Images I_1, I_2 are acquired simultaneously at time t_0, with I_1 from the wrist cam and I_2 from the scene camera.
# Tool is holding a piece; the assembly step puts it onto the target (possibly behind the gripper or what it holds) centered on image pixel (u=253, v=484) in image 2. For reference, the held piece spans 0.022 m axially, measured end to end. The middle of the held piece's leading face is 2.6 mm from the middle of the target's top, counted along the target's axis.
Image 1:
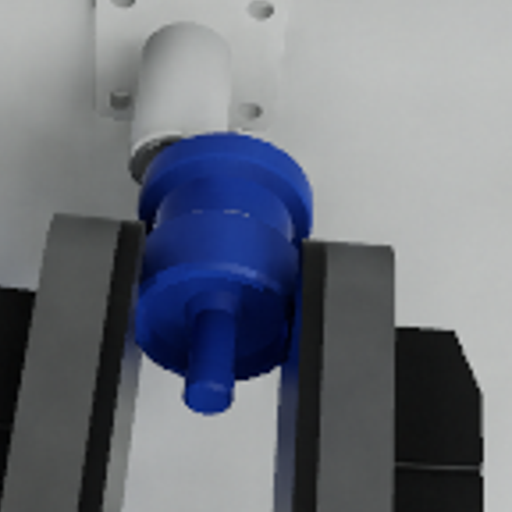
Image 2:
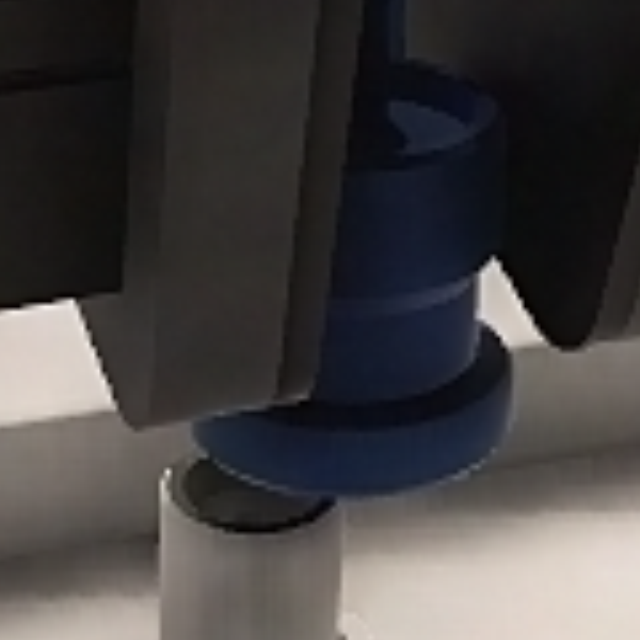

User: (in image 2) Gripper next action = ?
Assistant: Swing the piece's back end 3° to the right and 4° toward the viewer, pivoting on its leading end. Move the piece 4.2 mm to the left and 1.4 mm toward the viewer. Then guide it straight on.
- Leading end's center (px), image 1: (226, 196)
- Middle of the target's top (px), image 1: (175, 168)
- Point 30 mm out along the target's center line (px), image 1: (147, 468)
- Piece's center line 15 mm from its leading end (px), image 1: (214, 326)
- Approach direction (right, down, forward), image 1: [0.00, -0.67, 0.75]
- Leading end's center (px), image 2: (350, 422)
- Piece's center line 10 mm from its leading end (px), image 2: (350, 217)
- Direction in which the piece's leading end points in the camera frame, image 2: [-0.02, 0.91, 0.41]
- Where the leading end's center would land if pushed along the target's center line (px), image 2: (348, 470)
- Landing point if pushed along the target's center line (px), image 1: (227, 174)
